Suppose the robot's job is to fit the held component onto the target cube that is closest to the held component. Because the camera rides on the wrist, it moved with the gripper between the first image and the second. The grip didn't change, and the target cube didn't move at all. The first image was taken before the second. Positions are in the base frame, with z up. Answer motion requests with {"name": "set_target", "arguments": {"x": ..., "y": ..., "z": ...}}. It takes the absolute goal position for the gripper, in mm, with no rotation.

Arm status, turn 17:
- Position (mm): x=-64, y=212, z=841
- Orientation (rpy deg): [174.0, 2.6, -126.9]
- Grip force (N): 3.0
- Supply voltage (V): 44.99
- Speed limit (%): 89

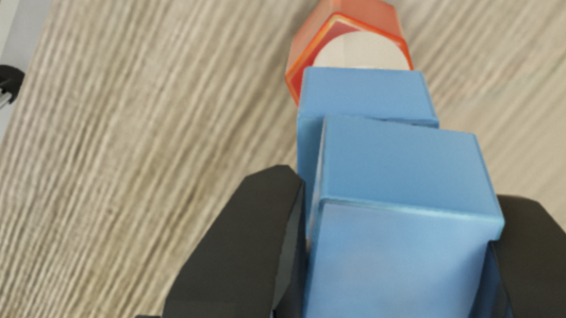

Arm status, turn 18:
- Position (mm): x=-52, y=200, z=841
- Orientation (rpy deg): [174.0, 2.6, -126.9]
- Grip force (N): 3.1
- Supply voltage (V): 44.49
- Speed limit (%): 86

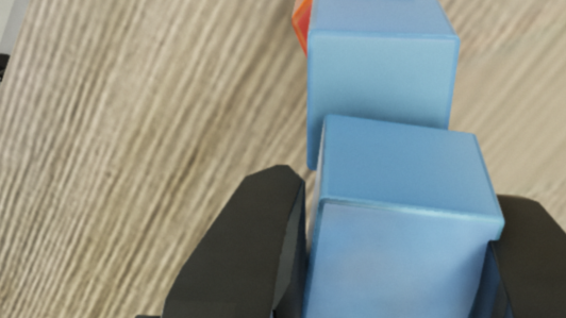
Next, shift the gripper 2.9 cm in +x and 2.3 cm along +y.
{"name": "set_target", "arguments": {"x": -23, "y": 223, "z": 841}}
